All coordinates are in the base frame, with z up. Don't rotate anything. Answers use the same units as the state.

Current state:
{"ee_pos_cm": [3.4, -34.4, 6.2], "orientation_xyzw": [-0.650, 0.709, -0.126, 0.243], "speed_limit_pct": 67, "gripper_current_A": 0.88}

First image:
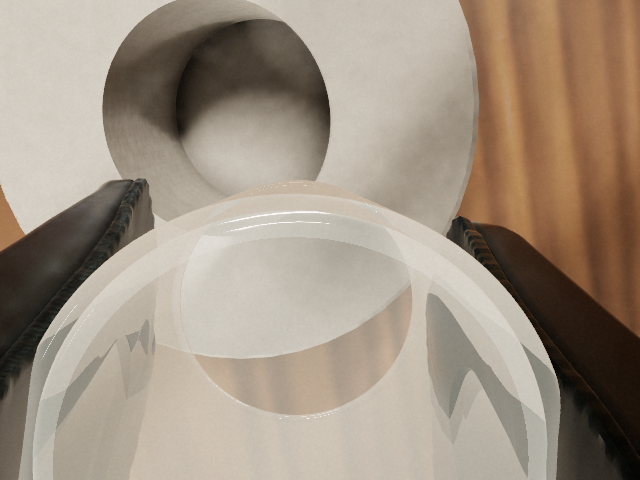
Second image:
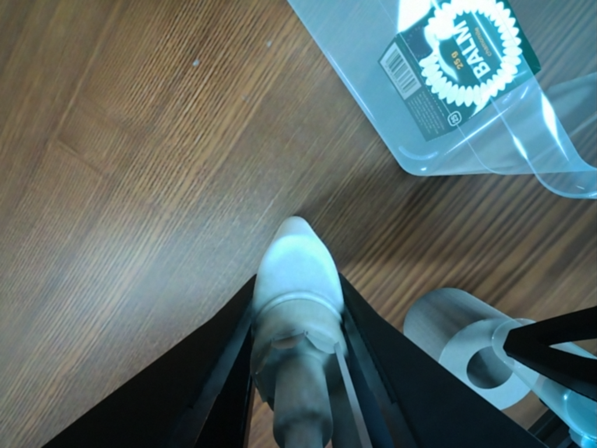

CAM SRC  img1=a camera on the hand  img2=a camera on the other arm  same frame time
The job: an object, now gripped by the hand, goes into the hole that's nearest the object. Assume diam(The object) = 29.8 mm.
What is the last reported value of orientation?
[-0.650, 0.709, -0.126, 0.243]
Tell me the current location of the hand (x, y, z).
[3.4, -34.4, 6.2]
